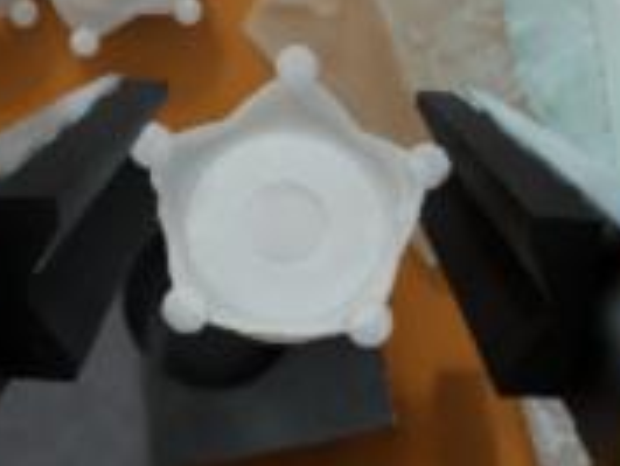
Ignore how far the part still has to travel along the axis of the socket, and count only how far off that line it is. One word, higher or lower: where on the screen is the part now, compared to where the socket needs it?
higher
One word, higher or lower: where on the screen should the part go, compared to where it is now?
lower
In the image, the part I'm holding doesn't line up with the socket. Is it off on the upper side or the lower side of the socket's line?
upper
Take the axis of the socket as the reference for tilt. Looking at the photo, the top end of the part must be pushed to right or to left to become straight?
right
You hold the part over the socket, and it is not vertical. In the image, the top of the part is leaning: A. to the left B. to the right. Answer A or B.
A
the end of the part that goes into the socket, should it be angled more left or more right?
left
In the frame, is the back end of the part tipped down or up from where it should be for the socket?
up
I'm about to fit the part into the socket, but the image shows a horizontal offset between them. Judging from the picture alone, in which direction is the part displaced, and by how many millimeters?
Right, 12 mm.
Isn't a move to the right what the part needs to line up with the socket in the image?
No
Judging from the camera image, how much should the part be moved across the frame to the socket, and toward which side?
12 mm toward the left
